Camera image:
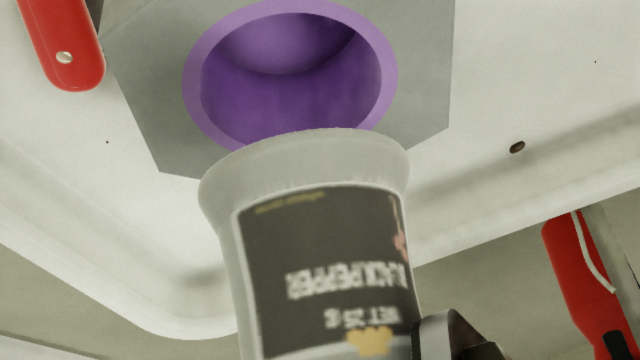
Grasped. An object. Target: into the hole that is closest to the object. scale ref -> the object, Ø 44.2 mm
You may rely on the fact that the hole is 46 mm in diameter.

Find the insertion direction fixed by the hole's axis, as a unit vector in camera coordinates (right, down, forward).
[-0.10, -0.76, 0.64]

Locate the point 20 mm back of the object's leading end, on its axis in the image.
[320, 269]

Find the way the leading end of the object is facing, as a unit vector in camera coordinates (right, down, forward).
[-0.17, -0.90, 0.40]

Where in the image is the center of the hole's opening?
[291, 89]

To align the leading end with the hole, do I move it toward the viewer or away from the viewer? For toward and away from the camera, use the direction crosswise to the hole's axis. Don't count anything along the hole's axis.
Away

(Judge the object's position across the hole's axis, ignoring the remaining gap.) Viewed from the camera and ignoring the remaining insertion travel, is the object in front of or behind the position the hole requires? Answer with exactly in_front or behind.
in_front

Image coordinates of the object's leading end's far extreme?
[306, 216]

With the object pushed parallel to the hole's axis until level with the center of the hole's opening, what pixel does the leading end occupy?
[290, 68]

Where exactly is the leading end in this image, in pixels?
[303, 178]

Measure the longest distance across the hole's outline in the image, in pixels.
184 px

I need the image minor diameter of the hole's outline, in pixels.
137 px

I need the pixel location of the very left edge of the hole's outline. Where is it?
[200, 99]

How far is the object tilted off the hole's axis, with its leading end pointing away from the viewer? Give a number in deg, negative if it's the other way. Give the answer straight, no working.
-16

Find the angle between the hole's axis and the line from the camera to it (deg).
42°

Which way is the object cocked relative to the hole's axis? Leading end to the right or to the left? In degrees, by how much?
Left, 3°

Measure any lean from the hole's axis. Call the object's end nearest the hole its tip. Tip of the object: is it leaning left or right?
Left.

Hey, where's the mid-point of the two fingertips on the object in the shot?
[343, 356]

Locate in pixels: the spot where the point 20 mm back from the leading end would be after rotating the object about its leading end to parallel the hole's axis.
[312, 258]
